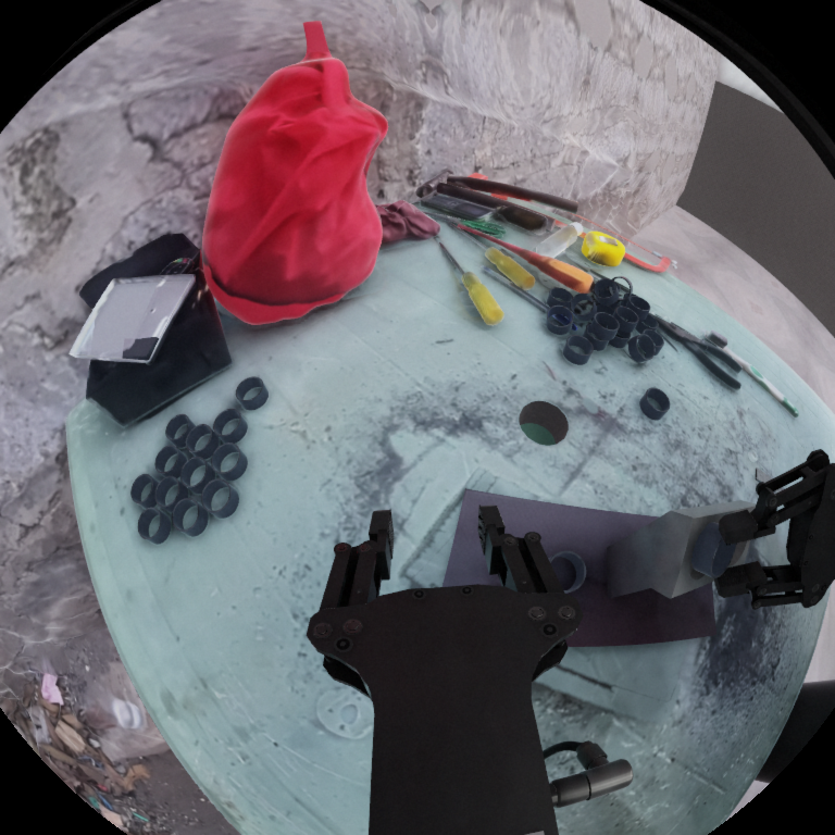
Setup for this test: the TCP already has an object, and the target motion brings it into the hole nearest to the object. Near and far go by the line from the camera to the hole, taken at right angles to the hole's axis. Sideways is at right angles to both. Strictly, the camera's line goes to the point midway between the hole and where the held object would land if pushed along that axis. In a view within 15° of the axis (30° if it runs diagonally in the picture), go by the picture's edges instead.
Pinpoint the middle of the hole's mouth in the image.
[705, 554]
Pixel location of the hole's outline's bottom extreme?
[694, 580]
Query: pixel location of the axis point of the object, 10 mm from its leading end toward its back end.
[719, 551]
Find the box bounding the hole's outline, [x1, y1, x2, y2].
[689, 527, 719, 580]
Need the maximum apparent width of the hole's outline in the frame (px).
56
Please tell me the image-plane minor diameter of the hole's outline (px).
22
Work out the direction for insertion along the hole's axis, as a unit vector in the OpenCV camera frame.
[-0.19, -0.04, 0.98]
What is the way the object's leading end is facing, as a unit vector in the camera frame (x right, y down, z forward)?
[-0.19, -0.05, 0.98]
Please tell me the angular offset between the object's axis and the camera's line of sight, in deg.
63.0
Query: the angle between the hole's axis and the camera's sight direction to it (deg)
62.9
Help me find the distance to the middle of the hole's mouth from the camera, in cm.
23.5 cm
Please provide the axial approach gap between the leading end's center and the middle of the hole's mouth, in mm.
0
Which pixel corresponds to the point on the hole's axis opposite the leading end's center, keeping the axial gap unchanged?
[706, 554]
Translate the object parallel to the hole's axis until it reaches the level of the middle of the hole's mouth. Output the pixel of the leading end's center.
[705, 546]
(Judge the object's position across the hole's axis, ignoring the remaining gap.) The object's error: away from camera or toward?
Toward the camera.
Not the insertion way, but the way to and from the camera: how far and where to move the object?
4 mm farther from the camera
